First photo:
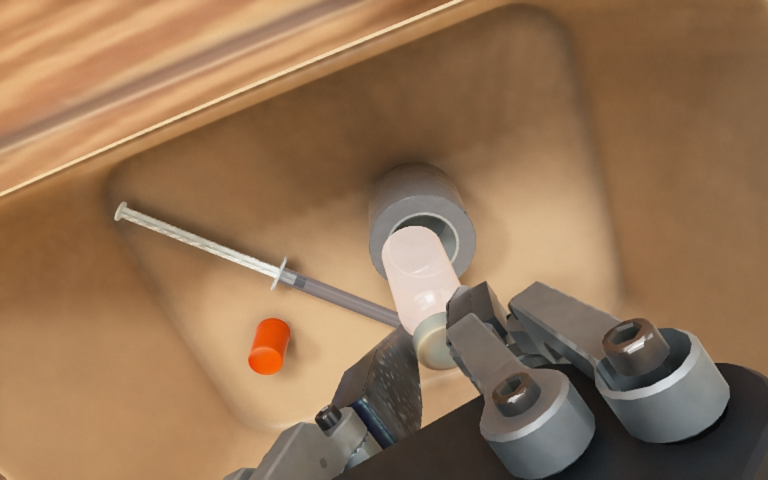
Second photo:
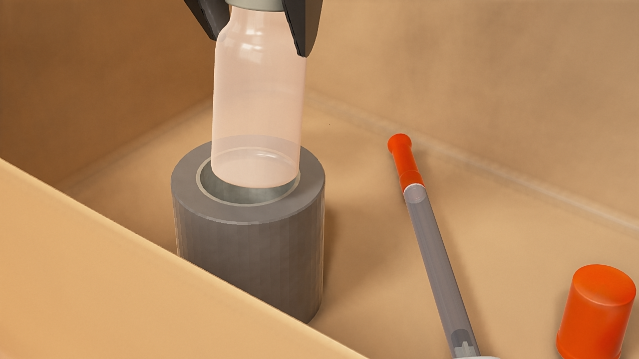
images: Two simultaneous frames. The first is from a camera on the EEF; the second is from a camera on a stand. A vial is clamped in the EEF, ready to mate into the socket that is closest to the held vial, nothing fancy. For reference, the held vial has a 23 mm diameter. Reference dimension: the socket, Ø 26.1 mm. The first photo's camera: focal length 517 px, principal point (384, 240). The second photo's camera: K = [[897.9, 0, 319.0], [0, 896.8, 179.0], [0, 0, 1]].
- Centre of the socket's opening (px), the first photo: (422, 246)
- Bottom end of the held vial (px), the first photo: (410, 249)
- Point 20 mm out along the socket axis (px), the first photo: (428, 270)
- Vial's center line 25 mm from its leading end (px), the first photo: (426, 291)
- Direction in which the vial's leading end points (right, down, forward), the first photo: [-0.18, -0.57, 0.80]
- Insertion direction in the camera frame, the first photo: [-0.03, -0.43, 0.90]
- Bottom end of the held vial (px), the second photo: (254, 173)
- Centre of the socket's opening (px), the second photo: (248, 175)
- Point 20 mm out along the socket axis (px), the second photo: (246, 112)
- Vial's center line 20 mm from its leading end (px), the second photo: (258, 101)
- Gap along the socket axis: 4.0 mm
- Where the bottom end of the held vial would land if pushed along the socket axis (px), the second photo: (255, 185)
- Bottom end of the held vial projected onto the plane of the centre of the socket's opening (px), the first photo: (409, 244)

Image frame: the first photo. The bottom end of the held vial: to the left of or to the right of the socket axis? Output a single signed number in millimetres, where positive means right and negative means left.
-4.8

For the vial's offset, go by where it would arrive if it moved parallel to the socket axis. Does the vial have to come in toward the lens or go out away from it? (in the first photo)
out

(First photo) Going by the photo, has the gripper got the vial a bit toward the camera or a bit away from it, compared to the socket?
A bit toward the camera, 1.7 mm.

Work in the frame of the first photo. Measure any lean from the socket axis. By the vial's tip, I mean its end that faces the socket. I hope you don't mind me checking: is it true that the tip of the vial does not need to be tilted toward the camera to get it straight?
Yes

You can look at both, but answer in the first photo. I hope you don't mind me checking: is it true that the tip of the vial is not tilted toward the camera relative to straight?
No

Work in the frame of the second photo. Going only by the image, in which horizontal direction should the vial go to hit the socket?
Leftward

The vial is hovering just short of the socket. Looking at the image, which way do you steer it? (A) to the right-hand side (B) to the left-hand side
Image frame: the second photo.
B
